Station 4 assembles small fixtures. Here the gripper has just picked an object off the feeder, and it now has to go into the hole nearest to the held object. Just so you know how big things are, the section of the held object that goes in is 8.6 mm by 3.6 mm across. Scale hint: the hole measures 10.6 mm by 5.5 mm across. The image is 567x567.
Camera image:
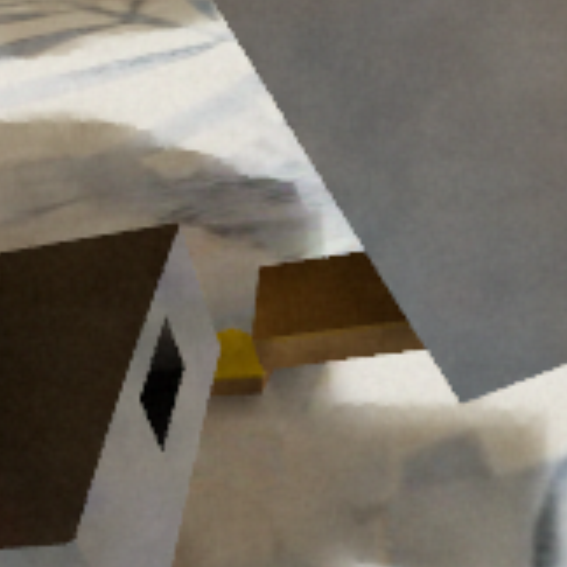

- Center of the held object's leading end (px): [258, 318]
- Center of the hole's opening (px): [163, 382]
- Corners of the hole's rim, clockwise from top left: [166, 315], [184, 367], [162, 452], [139, 399]
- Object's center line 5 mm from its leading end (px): [320, 309]
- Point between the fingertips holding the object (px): [556, 260]
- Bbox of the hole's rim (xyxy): [139, 315, 184, 452]
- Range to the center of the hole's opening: 8.4 cm
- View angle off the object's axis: 80°
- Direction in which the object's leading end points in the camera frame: [-0.99, 0.14, -0.07]
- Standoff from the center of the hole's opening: 9 mm
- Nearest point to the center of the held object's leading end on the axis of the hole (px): [264, 369]

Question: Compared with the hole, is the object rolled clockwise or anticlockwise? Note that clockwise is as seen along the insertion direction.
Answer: Anticlockwise

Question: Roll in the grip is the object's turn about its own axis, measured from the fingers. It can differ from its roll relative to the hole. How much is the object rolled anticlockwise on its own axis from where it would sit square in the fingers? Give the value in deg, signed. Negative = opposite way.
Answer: 11
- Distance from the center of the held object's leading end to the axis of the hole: 4 mm
